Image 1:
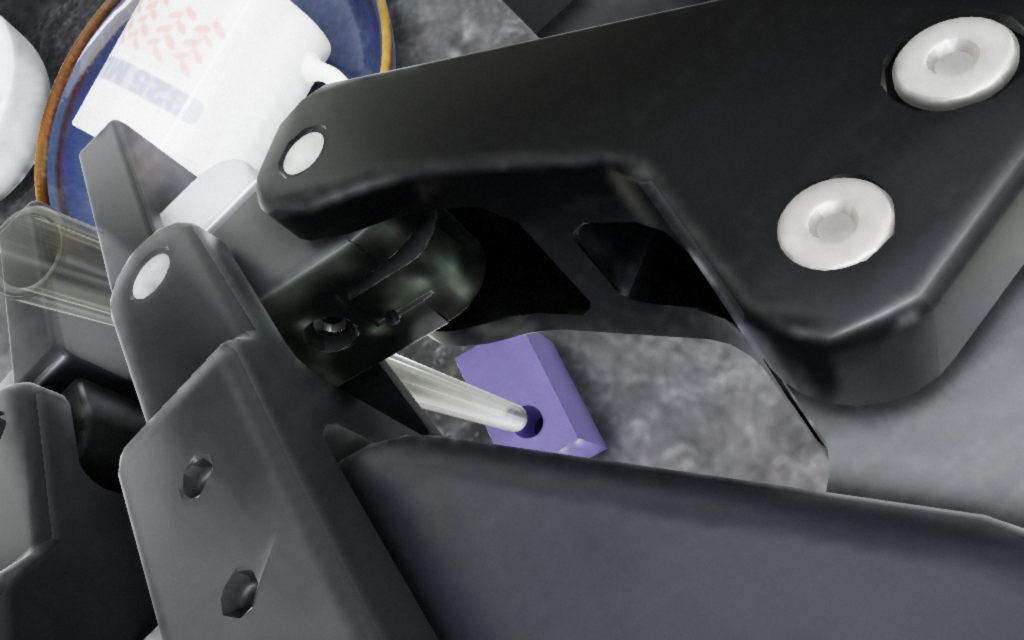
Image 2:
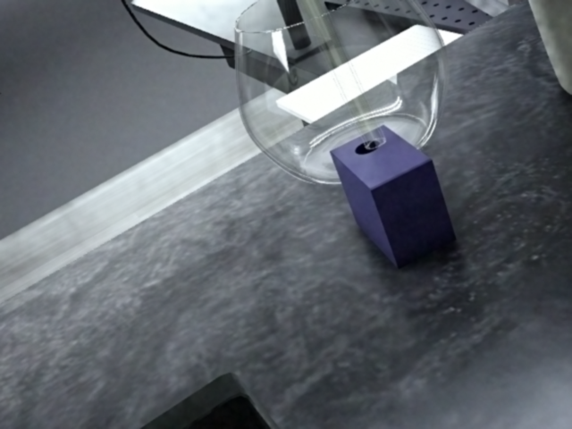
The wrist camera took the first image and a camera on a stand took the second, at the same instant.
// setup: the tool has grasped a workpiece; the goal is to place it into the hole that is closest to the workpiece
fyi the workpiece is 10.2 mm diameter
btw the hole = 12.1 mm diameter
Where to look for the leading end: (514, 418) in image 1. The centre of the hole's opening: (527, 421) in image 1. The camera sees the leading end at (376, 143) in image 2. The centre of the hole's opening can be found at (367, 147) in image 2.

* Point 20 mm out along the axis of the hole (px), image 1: (508, 415)
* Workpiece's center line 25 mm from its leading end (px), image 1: (496, 412)
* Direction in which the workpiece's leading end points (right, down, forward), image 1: [0.24, 0.21, 0.95]
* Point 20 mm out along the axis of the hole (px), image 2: (354, 110)
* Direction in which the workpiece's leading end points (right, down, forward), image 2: [0.44, 0.80, 0.41]
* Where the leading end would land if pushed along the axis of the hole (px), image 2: (376, 146)
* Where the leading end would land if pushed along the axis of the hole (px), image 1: (515, 418)
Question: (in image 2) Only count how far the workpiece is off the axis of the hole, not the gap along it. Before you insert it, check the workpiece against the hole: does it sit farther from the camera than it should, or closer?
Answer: Closer
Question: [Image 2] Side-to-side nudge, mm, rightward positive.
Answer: -4.3 mm
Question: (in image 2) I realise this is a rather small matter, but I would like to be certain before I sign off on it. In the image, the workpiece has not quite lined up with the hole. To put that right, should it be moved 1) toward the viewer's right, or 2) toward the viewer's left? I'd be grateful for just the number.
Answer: 2
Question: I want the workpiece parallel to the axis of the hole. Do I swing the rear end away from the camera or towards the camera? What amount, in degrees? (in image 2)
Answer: 3.3 deg towards
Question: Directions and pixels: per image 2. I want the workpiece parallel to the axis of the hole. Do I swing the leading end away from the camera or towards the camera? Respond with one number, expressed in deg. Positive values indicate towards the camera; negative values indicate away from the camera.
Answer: -3.3
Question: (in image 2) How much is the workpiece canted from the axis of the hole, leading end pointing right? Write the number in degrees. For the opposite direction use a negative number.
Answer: 5.3
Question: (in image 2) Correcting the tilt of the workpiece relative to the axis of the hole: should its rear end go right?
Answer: Yes
